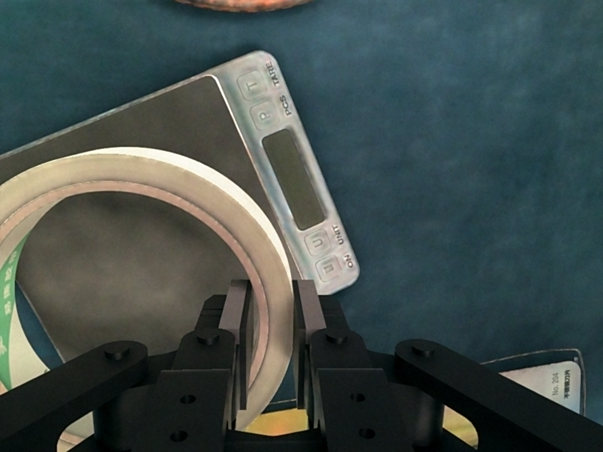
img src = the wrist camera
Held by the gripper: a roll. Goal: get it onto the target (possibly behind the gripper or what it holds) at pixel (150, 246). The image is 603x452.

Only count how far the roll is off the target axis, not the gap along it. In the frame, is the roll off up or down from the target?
down
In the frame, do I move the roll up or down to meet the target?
up
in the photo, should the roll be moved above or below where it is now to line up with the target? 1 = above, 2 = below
1
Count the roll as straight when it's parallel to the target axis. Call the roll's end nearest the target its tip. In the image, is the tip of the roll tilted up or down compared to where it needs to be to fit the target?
up
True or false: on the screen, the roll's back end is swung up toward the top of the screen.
False
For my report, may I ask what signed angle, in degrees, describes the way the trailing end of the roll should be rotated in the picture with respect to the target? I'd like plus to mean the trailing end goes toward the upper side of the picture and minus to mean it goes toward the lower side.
+4°
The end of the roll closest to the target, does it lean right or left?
It leans right.
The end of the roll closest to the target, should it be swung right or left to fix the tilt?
It should be swung left.
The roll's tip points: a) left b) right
b
